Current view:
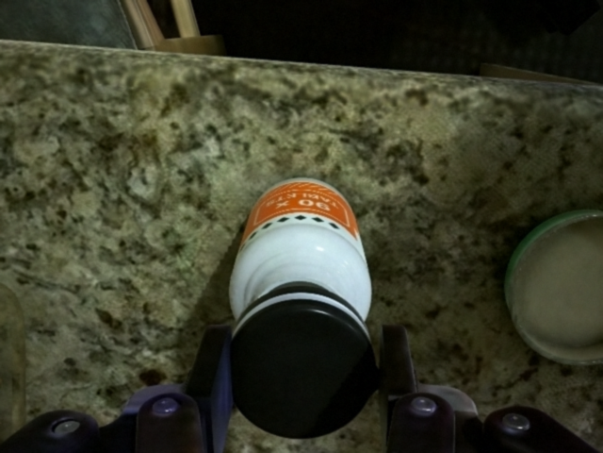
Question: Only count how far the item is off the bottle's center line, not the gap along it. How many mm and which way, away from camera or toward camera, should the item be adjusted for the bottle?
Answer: 2.4 mm away from the camera.

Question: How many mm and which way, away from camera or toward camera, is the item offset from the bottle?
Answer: 2.4 mm toward the camera.
